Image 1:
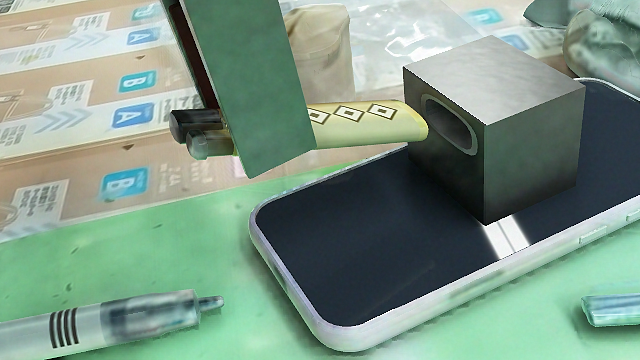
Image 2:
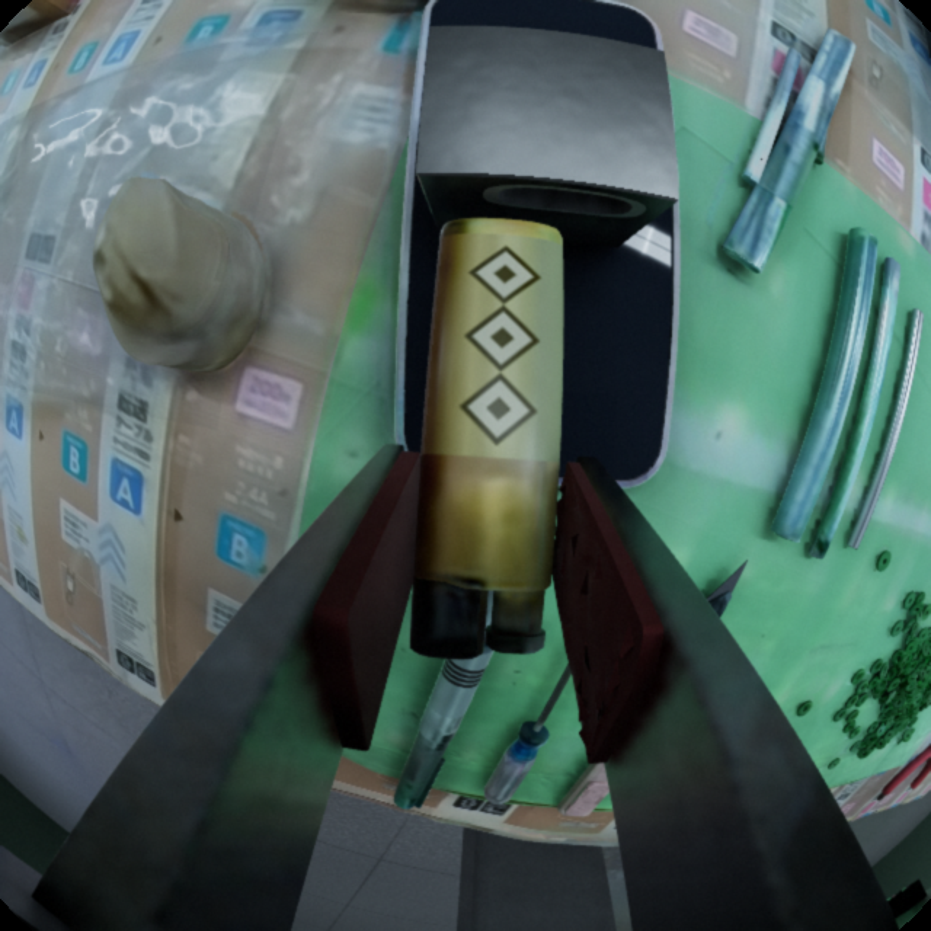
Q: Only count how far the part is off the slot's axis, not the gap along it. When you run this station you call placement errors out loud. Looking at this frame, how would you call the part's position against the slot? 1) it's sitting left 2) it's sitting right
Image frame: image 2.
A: 1
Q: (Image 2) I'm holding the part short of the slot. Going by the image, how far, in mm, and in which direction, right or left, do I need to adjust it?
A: 13 mm, right
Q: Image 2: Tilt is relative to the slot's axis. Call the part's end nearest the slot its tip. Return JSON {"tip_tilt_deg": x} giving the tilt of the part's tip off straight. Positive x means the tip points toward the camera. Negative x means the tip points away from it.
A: {"tip_tilt_deg": -17}
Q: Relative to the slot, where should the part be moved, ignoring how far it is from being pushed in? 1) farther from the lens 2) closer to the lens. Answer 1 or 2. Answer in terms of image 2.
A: 2
